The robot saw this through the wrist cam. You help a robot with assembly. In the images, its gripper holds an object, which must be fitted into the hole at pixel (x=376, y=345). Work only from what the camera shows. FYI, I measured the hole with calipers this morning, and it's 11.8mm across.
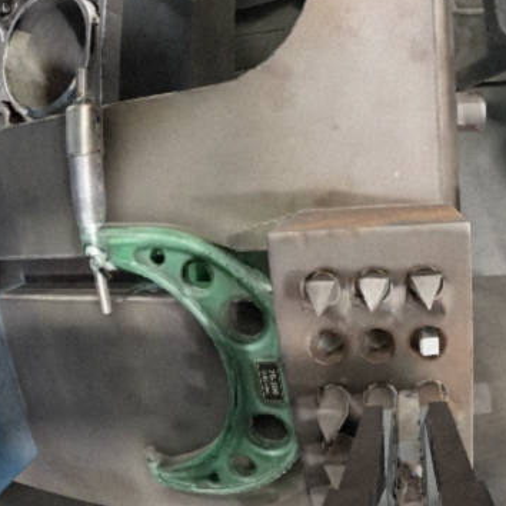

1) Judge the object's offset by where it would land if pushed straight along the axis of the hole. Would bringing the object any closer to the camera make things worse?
No
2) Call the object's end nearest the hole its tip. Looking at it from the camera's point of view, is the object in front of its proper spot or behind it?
behind
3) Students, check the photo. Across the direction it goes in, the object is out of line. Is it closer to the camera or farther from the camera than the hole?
Farther
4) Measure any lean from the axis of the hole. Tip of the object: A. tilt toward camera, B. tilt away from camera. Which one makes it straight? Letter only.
A
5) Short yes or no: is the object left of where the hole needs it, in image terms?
No
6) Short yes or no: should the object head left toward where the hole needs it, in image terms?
Yes
